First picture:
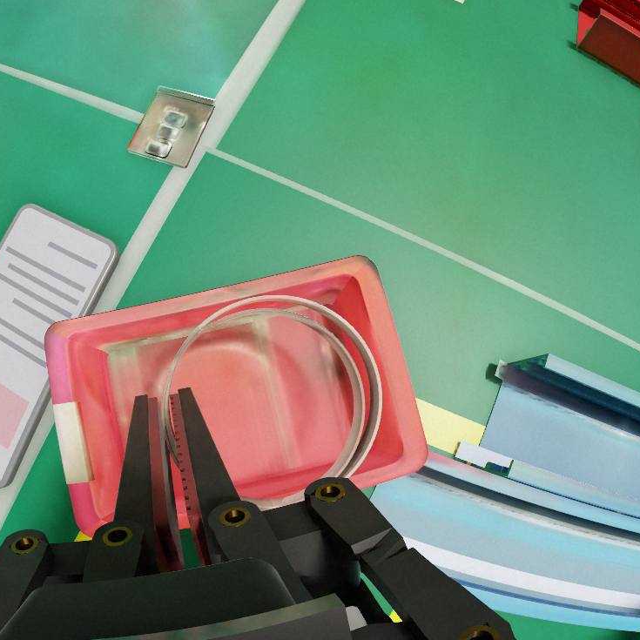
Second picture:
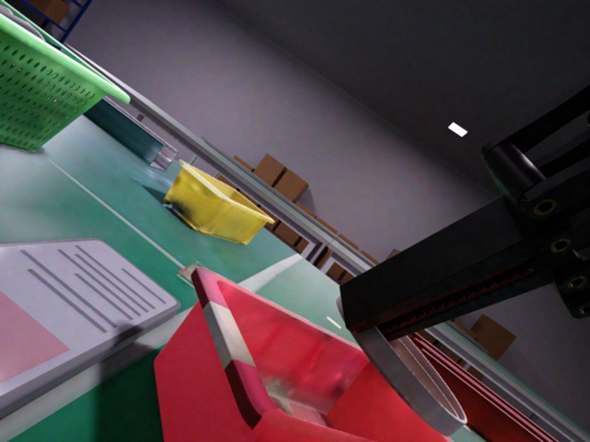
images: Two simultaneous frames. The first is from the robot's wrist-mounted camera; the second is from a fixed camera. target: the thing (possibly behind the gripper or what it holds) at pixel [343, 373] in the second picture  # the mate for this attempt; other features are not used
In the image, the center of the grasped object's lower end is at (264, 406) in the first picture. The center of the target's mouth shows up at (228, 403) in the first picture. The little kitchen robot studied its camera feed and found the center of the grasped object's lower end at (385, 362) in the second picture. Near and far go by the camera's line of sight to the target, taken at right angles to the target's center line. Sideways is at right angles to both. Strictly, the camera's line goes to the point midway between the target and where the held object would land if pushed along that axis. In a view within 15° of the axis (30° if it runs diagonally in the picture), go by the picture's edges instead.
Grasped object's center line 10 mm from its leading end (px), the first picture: (269, 409)
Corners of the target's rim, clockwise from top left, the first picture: (63, 334), (355, 270), (407, 459), (97, 524)
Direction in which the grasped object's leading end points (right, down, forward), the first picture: [-0.12, 0.26, 0.96]
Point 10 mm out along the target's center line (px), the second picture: (355, 356)
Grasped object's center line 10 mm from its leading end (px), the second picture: (401, 349)
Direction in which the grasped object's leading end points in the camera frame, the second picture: [-0.74, 0.67, 0.10]
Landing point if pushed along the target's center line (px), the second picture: (365, 387)
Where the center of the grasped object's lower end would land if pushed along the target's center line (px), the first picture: (264, 406)
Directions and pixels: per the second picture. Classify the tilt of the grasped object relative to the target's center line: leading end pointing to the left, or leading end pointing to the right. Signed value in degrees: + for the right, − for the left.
-11
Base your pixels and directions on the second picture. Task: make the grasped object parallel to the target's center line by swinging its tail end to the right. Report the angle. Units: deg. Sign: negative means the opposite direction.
-11
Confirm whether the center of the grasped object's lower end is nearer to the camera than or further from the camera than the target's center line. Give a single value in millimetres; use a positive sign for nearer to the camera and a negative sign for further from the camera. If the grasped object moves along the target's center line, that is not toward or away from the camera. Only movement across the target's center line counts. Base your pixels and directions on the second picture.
-8.5
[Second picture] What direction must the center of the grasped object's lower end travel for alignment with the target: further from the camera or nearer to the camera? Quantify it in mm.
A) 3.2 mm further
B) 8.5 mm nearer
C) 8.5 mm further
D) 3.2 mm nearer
B
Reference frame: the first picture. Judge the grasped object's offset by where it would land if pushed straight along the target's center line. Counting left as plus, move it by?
14.7 mm
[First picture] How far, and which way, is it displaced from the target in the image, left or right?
14.7 mm right
